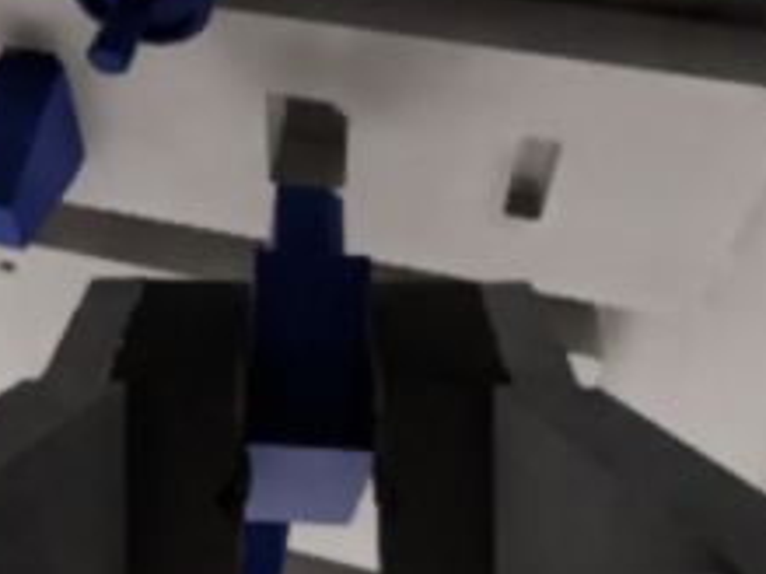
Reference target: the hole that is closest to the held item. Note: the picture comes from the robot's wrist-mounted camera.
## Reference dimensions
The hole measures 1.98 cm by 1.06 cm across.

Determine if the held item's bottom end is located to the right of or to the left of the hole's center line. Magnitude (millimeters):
right, 1.6 mm
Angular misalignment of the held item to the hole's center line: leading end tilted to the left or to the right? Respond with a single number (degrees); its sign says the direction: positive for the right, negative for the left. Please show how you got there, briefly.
Leading end at (303, 225)
20 mm back along its center line: (302, 422)
If it were straight, that would be at (266, 415)
The difference has a component of 36.9 px to the right
At about 10.33 px/mm, that's 36.9 / 10.33 = 3.6 mm
Its tail end leans asin(3.6 / 20) = 10° that way, so its leading end points to the left
Final answer: -10
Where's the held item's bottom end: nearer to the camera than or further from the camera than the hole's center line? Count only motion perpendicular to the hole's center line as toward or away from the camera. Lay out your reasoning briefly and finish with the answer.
Leading end at (303, 225), hole at (306, 146)
Gap along the axis ≈ 13.0 mm
Pushed straight in, it lands at (322, 129)
Its miss has a component of 20.4 px nearer to the camera
Scale that way ≈ 4.57 px/mm
Offset = 20.4 / 4.57 = 4.5 mm
Final answer: nearer
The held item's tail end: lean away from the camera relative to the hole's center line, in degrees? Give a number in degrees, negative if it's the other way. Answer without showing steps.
0
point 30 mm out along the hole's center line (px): (253, 395)
